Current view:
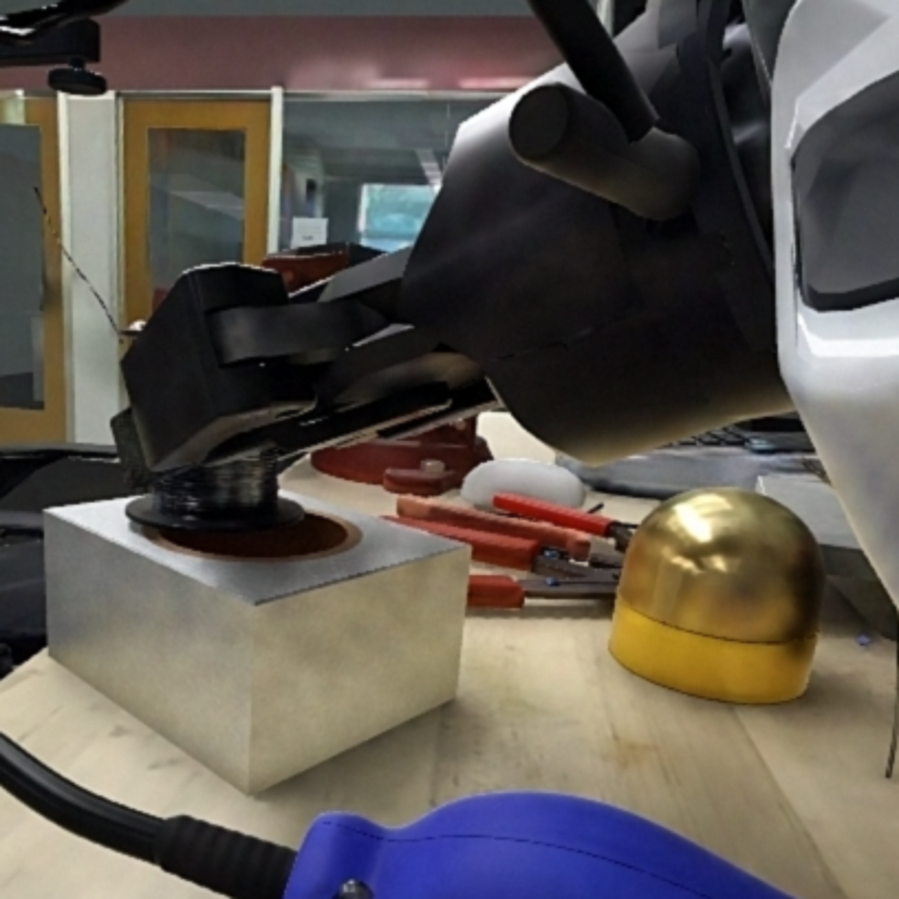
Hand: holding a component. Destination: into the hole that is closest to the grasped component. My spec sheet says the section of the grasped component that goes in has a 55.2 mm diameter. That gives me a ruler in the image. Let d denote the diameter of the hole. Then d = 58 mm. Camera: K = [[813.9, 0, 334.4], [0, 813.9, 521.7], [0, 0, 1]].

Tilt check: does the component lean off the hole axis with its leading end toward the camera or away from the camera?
Toward
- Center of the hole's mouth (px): [253, 529]
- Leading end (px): [215, 512]
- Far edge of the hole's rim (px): [252, 506]
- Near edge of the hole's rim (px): [255, 557]
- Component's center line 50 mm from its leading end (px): [217, 349]
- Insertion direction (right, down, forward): [-0.06, 0.96, 0.26]
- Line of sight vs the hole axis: 74°
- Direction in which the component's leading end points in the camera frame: [-0.04, 0.97, 0.23]
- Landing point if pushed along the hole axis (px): [215, 522]
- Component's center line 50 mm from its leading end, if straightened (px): [219, 349]
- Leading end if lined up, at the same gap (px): [254, 519]
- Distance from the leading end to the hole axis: 13.6 mm
